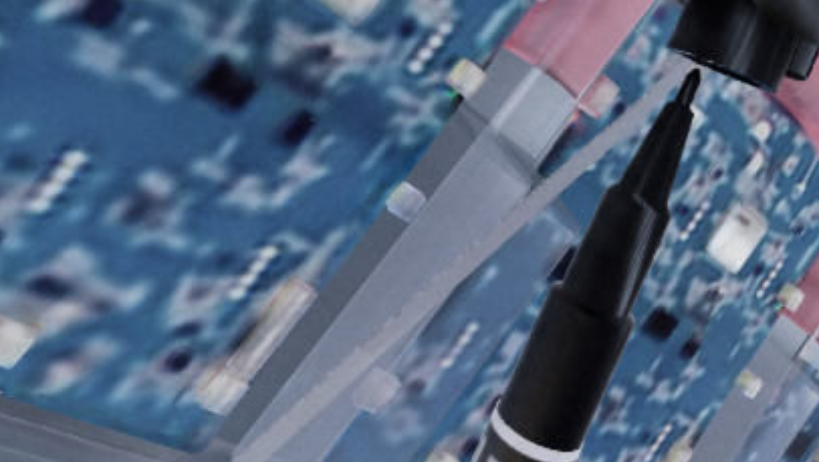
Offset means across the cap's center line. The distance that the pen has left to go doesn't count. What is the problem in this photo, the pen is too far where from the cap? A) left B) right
A
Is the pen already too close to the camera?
No
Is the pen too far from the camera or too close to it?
Too far from the camera, by 8 mm.
